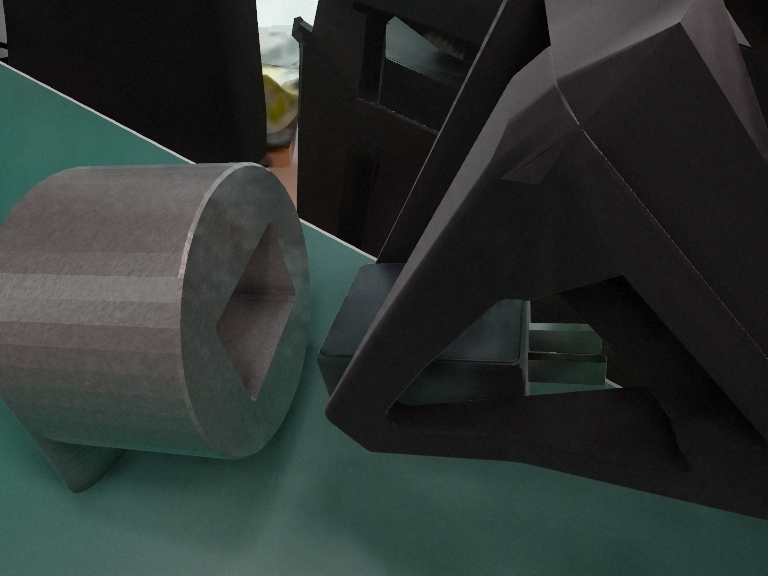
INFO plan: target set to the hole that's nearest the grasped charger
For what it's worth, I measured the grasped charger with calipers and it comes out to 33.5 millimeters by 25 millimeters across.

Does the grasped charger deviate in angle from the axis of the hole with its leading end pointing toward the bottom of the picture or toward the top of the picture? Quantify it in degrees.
down, 1°
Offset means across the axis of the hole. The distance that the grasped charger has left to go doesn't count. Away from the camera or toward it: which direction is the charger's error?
Away from the camera.
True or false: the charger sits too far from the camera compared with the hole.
True
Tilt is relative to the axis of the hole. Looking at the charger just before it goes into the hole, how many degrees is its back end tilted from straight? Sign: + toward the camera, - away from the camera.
+6°
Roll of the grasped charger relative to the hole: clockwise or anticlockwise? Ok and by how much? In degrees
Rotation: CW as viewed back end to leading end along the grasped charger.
clockwise, 8°
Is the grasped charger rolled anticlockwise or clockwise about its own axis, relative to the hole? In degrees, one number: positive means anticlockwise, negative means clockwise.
-8
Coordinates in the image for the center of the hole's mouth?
(262,309)
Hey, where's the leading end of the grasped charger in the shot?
(350,345)
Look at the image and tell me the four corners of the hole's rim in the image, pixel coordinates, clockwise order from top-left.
(270,219), (296,295), (254,404), (214,329)
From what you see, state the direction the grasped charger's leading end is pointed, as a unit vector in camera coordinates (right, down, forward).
[-0.95, 0.00, 0.30]
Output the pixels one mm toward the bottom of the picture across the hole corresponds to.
4.3
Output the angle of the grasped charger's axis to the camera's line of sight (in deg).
69°
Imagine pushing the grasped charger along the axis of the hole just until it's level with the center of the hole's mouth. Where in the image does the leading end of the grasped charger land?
(270,341)
